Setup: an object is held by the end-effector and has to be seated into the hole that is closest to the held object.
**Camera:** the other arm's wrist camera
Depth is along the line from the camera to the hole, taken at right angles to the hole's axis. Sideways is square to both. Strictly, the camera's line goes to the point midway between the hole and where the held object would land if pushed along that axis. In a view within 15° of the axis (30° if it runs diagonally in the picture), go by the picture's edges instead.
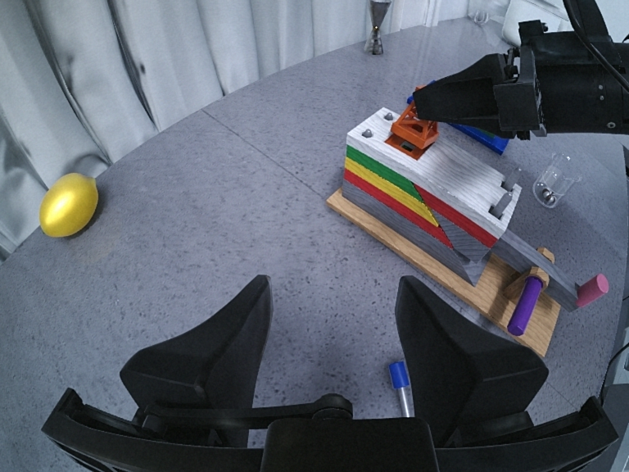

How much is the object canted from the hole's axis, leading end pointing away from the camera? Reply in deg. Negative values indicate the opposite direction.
-12
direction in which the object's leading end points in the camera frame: [-0.14, 0.66, 0.74]
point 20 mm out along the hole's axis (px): (414, 121)
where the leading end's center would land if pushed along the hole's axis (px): (412, 139)

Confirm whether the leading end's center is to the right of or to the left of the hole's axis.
right

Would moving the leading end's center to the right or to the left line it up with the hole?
left
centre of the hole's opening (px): (409, 141)
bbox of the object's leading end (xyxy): [389, 123, 436, 150]

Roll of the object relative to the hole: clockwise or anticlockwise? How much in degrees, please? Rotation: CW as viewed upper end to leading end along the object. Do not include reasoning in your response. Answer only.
clockwise, 3°
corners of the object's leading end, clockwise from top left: (389, 131), (406, 123), (436, 140), (421, 150)

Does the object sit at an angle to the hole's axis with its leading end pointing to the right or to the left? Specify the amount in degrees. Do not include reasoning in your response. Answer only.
left, 4°

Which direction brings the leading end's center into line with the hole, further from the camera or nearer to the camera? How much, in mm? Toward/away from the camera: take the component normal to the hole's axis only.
nearer, 4 mm
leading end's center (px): (413, 135)

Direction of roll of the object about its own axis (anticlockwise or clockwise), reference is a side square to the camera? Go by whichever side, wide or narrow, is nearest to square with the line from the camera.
clockwise
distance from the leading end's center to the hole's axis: 4 mm
